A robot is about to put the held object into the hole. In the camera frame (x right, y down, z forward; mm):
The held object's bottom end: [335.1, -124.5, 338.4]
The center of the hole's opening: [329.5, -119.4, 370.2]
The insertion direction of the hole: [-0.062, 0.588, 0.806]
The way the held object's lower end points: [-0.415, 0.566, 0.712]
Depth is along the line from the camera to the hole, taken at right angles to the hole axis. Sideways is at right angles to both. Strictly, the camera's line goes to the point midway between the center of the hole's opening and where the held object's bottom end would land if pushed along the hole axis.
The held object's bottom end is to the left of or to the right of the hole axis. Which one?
right

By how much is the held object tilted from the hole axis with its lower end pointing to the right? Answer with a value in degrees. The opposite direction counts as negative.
-12

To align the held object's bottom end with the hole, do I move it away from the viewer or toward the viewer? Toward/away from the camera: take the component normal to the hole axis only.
away

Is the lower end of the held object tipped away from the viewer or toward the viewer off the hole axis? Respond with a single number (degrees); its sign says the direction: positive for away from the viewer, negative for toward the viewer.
-17
